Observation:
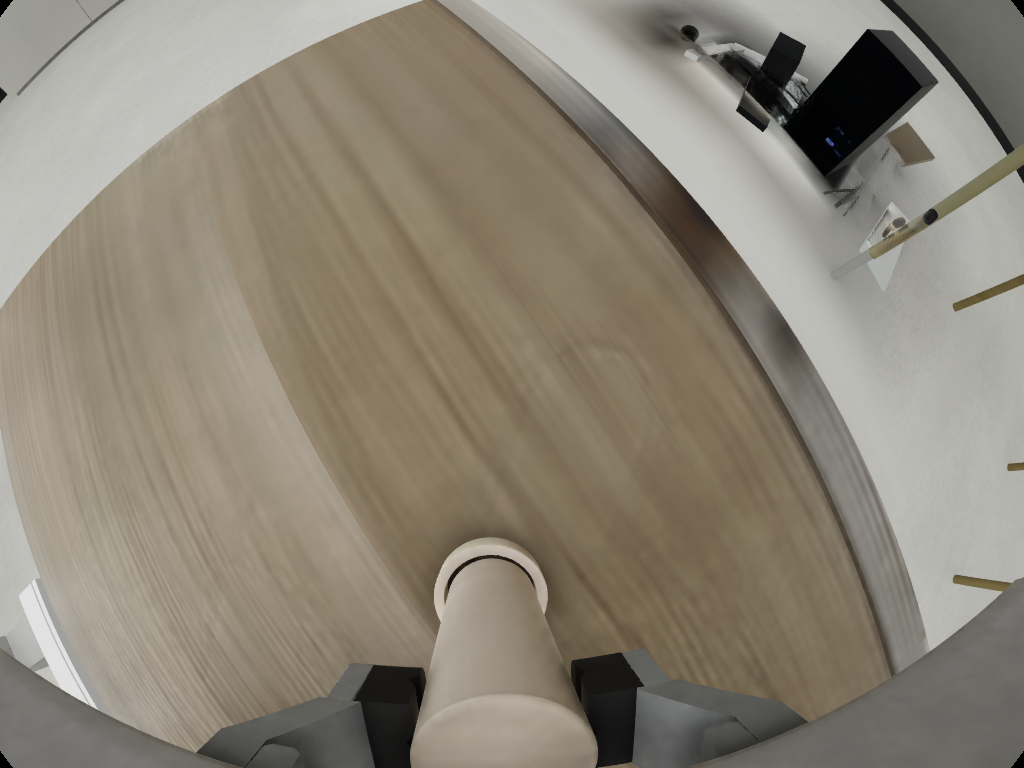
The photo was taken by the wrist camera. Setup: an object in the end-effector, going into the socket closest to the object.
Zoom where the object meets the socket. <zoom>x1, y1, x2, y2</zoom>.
<zoom>320, 408, 680, 768</zoom>
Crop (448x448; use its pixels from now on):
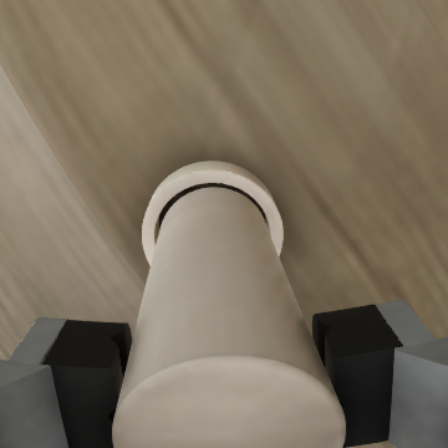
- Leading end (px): (213, 236)
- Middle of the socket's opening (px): (212, 237)
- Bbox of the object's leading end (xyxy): [160, 186, 266, 284]
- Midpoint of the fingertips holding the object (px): (223, 351)
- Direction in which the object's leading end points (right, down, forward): [-0.06, 0.15, 0.99]
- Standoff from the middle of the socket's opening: 4.1 mm
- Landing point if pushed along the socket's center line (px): (213, 232)
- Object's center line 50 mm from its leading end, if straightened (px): (216, 317)

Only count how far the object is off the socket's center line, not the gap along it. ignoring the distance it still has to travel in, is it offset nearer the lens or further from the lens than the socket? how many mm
nearer the lens, 1.7 mm
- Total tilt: 0.8°
